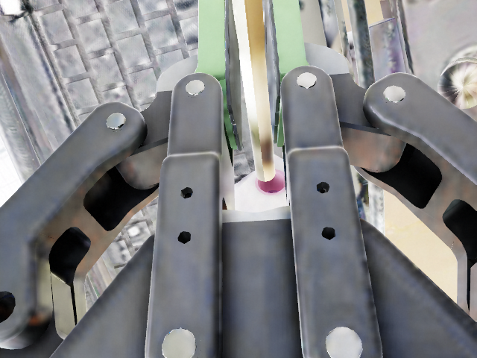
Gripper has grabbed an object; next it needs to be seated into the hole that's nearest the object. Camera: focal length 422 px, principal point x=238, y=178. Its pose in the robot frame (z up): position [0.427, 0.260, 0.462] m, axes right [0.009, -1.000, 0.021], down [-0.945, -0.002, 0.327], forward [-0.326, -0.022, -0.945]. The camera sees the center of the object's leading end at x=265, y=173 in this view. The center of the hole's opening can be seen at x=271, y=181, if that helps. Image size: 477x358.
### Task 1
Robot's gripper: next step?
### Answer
Tilt the object's rear end 4° away from the camera, pivoting on its leading end. Move the object 2.5 mm right. Then guide it straight in.

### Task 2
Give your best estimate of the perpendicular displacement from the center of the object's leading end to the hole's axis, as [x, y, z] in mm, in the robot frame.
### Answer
[0.2, -2.5, 0.3]

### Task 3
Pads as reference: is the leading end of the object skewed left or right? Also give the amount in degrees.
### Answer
0°

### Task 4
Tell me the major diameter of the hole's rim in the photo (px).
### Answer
28 px

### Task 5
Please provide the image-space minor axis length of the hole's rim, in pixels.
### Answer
22 px

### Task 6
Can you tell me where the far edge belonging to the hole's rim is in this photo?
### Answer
x=270, y=171

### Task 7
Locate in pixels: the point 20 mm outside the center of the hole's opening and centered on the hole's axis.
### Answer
x=269, y=153

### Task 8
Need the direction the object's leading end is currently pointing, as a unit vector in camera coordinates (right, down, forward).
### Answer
[0.11, 0.58, 0.80]

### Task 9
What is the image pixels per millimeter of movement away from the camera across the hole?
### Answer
1.7

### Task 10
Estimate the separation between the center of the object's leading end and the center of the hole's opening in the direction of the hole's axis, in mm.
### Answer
6.2 mm

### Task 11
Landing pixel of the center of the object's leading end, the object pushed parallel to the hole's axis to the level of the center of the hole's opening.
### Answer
x=266, y=182

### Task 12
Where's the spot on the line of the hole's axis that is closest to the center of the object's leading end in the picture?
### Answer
x=271, y=173
